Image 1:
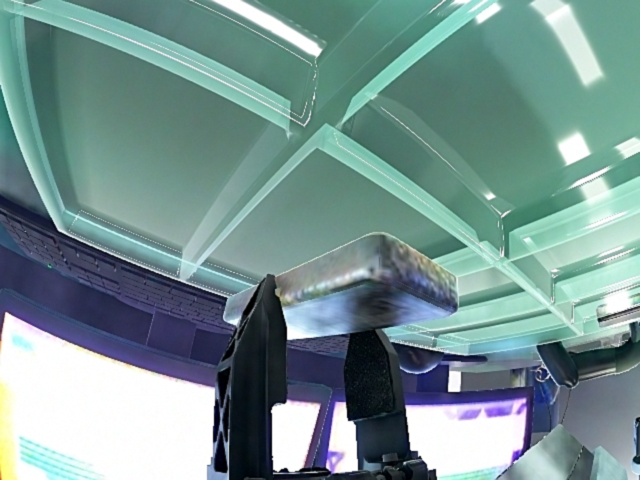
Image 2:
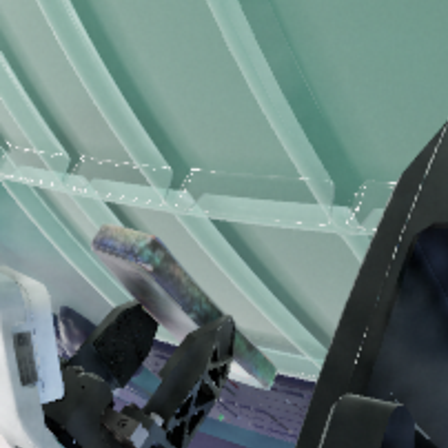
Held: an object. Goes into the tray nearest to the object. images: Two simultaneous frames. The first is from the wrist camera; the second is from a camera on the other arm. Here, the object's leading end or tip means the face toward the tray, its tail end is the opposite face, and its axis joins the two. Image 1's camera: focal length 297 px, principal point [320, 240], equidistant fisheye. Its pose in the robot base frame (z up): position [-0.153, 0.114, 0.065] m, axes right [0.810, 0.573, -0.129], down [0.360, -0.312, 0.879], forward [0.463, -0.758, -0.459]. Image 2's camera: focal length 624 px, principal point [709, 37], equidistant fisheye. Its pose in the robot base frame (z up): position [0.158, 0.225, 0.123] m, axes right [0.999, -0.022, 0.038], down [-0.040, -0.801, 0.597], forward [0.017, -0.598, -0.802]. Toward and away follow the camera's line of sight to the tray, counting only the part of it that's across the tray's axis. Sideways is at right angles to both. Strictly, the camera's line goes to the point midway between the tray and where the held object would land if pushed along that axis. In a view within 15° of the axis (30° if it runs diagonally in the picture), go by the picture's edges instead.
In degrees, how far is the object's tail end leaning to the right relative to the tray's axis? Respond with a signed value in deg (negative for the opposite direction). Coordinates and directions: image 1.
-0.1
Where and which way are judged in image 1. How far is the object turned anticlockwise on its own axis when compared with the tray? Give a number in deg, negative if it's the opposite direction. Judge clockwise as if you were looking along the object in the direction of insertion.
-2.1
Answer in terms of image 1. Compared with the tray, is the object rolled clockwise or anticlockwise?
Clockwise
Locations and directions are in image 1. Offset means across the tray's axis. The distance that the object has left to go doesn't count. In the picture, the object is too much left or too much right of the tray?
Too much right
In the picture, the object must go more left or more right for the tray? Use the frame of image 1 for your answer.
More left
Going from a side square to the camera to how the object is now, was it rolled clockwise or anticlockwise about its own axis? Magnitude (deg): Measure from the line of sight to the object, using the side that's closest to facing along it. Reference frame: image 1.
34.5° clockwise
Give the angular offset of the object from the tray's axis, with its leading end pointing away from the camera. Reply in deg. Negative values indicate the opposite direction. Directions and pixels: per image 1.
1.5
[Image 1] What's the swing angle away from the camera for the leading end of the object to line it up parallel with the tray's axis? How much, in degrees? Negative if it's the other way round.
-1.5
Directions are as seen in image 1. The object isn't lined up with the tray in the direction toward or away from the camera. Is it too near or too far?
Too near
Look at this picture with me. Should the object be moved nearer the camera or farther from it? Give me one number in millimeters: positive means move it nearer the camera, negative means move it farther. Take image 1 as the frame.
-6.4 mm
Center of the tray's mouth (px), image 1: [298, 277]
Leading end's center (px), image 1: [317, 290]
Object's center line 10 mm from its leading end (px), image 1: [314, 312]
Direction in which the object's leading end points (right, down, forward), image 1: [0.13, -0.87, 0.48]
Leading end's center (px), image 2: [193, 302]
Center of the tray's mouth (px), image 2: [204, 301]
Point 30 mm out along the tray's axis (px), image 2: [182, 351]
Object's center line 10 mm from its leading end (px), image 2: [185, 319]
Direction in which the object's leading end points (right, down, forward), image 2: [-0.02, -0.58, 0.81]
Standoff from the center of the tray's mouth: 7.0 mm
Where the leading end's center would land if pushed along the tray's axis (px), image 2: [199, 291]
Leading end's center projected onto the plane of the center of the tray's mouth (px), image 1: [319, 275]
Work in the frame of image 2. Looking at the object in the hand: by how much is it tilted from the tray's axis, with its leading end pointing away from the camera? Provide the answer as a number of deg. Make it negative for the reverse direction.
0.2
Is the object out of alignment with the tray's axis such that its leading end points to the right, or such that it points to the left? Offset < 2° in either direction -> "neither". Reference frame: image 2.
neither
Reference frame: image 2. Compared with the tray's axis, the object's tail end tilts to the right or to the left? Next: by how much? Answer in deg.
1.4° left
